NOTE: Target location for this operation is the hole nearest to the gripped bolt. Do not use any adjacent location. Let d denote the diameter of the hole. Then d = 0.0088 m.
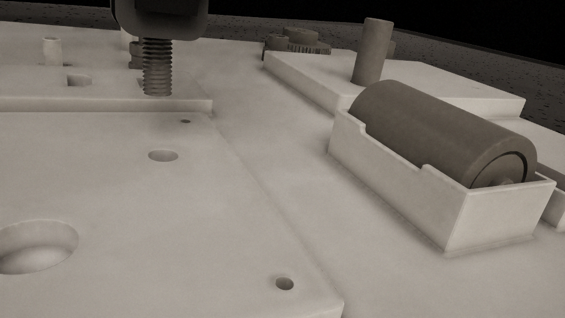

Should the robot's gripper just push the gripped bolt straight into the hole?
Not yet. Tilt the gripped bolt's rear end 5° toward the camera, pivoting on its bottom. Move the gripped bolt 0.0021 m right and 0.0025 m toward the camera. Then slide it straight in.
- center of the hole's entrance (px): [163, 155]
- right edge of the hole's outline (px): [178, 155]
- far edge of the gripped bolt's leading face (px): [157, 90]
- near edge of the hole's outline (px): [163, 161]
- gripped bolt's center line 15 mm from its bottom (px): [157, 40]
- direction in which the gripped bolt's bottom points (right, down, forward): [-0.11, 0.93, 0.34]
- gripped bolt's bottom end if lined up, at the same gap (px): [165, 96]
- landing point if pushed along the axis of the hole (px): [156, 151]
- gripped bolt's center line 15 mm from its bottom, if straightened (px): [158, 41]
